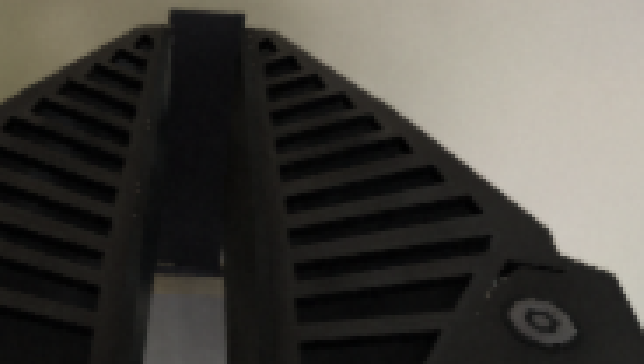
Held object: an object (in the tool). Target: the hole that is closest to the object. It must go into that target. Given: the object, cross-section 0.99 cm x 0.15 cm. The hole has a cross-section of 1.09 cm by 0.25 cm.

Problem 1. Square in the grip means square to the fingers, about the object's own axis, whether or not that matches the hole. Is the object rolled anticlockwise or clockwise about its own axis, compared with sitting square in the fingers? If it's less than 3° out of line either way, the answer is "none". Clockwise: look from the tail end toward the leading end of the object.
clockwise
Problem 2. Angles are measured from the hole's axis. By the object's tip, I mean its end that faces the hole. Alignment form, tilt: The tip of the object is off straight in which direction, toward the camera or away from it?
The tip is off straight by 4° toward the camera.
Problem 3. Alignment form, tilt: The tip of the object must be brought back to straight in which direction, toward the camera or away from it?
The tip must be brought back 4° away from the camera.
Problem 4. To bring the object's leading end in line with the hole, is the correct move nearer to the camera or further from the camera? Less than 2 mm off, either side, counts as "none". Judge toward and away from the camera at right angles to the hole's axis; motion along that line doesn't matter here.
none
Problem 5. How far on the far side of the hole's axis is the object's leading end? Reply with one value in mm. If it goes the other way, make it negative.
-0.4
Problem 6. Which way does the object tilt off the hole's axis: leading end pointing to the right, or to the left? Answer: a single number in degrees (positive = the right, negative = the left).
0
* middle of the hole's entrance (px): (187, 270)
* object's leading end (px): (188, 264)
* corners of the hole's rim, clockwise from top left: (152, 264), (222, 267), (223, 276), (151, 273)
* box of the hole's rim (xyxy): [151, 264, 223, 276]
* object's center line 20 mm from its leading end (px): (198, 140)
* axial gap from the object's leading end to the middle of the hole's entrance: 1.3 mm
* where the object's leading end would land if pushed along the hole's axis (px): (188, 271)
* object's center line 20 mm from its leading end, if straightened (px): (196, 144)
